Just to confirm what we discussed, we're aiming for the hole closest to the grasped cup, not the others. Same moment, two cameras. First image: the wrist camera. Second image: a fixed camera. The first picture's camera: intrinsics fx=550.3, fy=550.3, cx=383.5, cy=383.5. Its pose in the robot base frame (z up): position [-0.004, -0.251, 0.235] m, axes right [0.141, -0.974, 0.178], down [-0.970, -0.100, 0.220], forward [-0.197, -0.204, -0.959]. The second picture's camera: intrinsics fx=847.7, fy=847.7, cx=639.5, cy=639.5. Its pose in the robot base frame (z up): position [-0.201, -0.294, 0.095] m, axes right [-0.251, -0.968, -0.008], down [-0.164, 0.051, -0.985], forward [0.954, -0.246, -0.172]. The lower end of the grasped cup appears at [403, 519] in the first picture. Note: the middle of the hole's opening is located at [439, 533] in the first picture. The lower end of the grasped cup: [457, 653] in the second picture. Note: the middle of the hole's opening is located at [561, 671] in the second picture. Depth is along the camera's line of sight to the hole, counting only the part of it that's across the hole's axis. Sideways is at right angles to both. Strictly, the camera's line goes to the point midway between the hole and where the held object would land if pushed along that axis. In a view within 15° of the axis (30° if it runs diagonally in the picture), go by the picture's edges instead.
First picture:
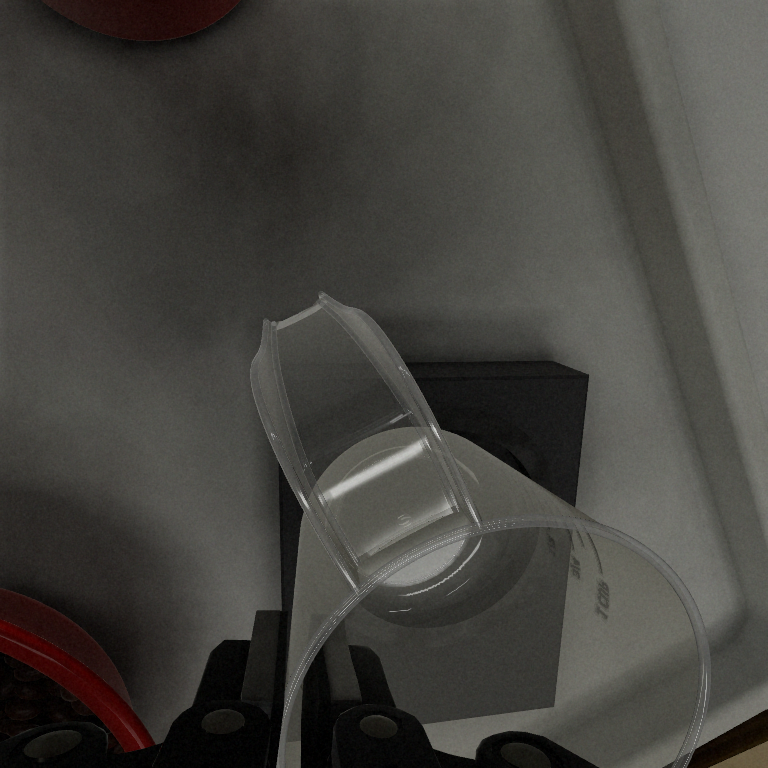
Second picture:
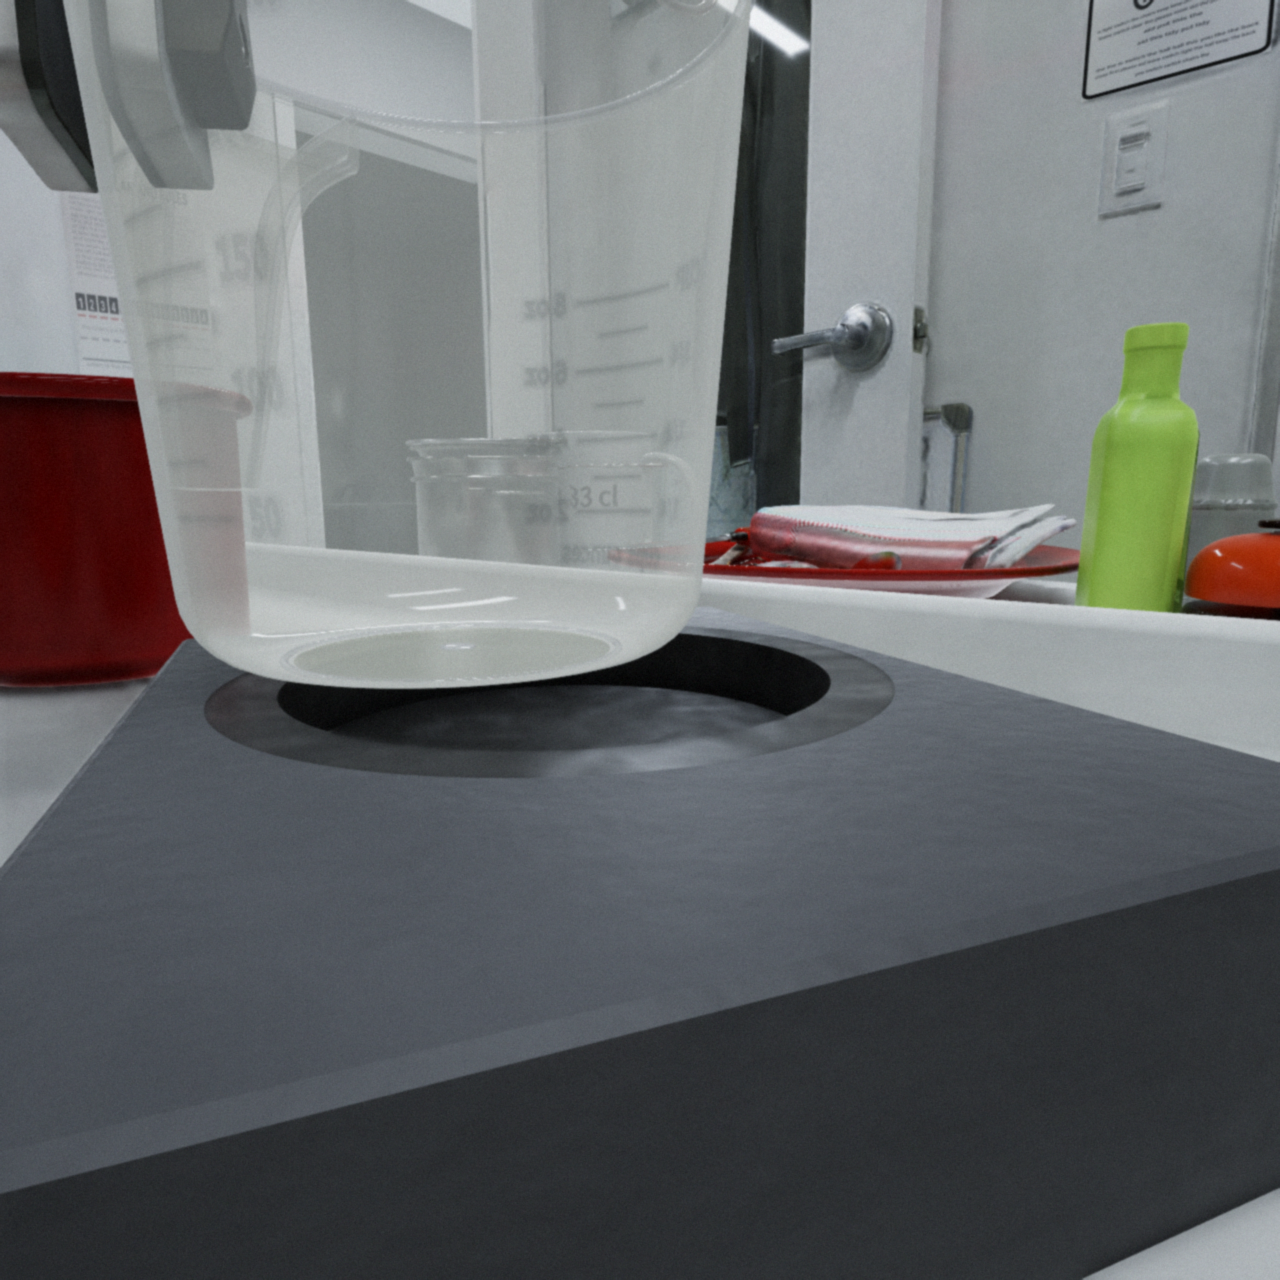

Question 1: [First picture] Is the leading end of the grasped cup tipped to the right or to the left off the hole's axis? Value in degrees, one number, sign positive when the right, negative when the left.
-1
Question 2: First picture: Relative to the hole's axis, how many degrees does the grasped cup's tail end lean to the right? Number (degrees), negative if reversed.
+1
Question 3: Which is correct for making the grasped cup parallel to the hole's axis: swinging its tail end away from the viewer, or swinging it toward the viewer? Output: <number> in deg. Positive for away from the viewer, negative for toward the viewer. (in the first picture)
+1
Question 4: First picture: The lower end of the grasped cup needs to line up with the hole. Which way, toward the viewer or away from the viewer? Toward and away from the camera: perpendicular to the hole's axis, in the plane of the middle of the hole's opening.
Away
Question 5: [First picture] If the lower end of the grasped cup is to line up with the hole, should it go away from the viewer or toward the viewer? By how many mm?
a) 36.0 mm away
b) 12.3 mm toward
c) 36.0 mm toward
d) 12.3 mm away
d
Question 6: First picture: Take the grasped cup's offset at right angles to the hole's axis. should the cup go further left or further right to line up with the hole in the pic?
further right
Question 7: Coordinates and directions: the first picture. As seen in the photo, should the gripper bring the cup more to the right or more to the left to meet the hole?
It should bring it more to the right.
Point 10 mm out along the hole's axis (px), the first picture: [448, 548]
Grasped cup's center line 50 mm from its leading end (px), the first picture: [449, 611]
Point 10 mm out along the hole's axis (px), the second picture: [560, 600]
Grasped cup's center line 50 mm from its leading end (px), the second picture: [442, 278]
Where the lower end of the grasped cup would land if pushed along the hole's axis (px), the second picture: [458, 669]
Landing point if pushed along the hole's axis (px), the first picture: [402, 516]
